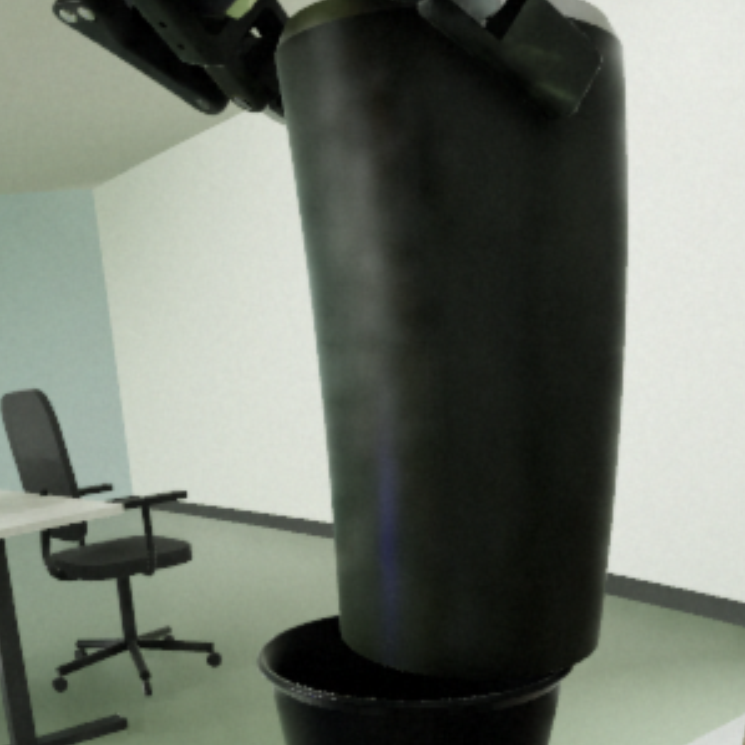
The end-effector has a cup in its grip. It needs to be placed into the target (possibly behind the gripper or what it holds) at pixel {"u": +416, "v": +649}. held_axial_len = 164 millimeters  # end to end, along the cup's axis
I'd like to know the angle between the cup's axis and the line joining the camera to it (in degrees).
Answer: 71

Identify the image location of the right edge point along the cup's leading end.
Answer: (597, 634)

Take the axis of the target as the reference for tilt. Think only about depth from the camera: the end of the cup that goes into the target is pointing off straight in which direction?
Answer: Away from the camera

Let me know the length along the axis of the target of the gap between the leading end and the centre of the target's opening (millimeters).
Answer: 3.3

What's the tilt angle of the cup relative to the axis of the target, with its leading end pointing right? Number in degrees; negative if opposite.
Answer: -2

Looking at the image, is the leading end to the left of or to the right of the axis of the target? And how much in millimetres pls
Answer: 14.7 mm right

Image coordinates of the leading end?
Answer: (469, 630)

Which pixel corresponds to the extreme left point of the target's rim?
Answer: (266, 652)

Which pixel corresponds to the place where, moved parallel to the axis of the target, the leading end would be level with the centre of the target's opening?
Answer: (470, 642)

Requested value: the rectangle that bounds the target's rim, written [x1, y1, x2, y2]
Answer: [266, 610, 567, 701]

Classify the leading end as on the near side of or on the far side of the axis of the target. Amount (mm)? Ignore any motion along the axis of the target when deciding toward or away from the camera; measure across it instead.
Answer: Unclear from this view: probably between 3.0 mm to the near side and 7.0 mm to the far side. I'd look again from closer, or from another side.
